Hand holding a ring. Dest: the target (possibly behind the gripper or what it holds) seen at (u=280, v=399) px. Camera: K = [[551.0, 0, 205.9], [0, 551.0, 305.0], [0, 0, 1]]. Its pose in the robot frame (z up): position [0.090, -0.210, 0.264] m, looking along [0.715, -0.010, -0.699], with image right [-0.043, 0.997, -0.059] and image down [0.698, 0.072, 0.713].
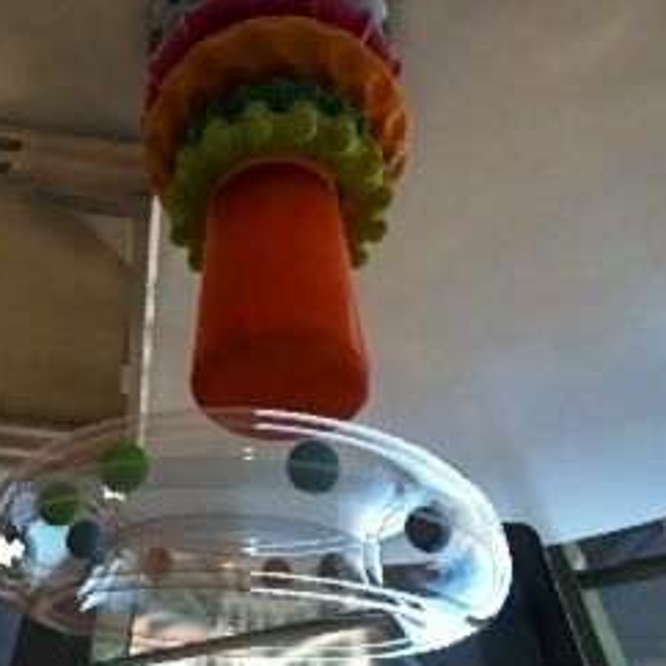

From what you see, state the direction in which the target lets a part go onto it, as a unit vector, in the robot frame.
[0.00, 0.00, -1.00]
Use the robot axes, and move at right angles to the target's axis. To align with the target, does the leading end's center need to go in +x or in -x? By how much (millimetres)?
+x, 3 mm
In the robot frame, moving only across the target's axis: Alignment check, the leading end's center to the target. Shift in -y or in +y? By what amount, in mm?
+y, 9 mm
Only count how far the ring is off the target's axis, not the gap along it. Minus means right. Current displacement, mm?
8 mm
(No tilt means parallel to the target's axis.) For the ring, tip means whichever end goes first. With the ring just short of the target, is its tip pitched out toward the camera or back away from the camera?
Out toward the camera
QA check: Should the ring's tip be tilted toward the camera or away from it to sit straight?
The tip should be tilted 6° away from the camera.
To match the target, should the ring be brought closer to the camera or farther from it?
Farther
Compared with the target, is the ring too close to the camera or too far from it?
Too close
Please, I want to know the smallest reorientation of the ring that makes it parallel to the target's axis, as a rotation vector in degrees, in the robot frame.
[0, -6, 0]
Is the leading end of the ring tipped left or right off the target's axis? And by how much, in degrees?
0°
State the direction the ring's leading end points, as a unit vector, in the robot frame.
[-0.10, 0.00, -0.99]
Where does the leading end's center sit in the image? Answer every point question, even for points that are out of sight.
(239, 496)
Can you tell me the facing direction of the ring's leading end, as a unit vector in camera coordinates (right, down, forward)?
[0.06, -0.78, 0.62]
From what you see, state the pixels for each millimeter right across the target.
4.6
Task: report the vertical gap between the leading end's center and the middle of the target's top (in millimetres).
25 mm
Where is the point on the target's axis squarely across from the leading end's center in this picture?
(285, 508)
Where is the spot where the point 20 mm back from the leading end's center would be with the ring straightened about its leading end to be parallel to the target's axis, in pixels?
(237, 617)
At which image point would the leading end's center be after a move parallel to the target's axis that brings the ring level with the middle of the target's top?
(241, 387)
